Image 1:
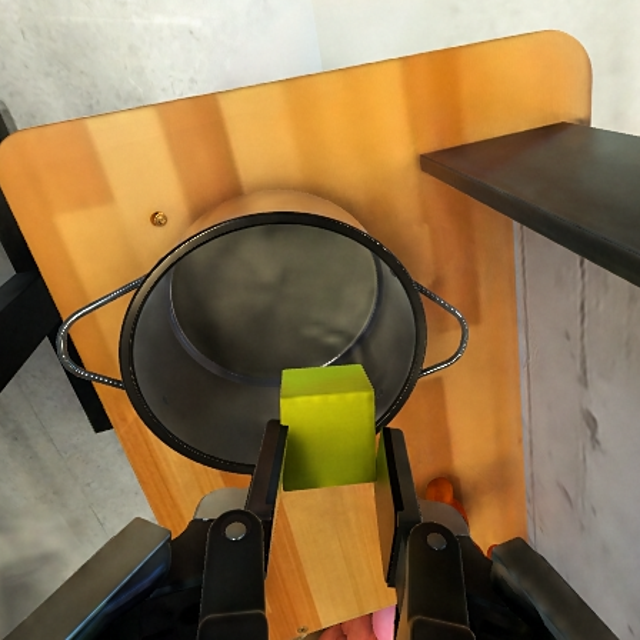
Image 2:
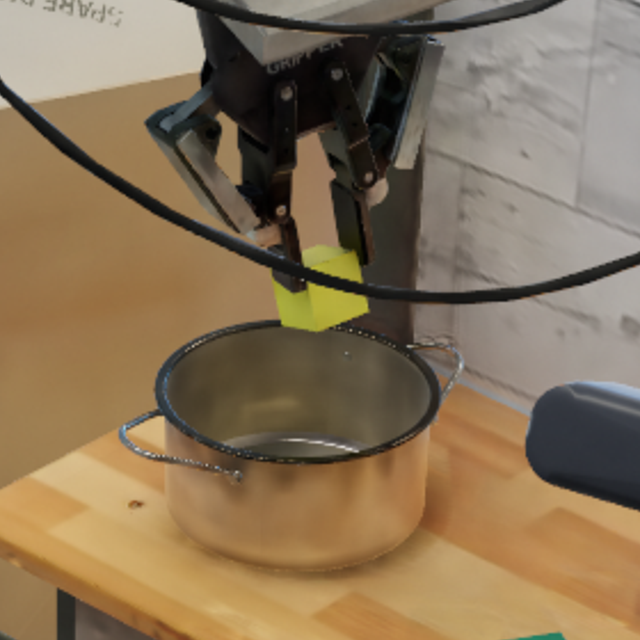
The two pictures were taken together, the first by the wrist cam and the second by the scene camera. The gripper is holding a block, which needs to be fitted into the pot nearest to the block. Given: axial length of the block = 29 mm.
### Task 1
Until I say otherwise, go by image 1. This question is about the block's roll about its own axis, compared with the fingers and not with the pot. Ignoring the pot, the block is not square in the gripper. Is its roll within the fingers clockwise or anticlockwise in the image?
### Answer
Anticlockwise
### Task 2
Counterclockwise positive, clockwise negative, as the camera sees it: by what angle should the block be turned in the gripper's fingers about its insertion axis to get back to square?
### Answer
-8°
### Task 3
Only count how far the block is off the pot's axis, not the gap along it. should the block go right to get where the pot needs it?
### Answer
no
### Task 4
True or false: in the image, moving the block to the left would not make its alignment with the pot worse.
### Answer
True
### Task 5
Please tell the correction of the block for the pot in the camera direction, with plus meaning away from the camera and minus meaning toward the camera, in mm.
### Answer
-2 mm
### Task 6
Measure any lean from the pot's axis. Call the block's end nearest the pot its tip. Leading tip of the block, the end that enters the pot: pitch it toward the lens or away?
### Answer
Toward the lens
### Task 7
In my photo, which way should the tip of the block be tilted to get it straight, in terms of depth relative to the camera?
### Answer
Toward the camera
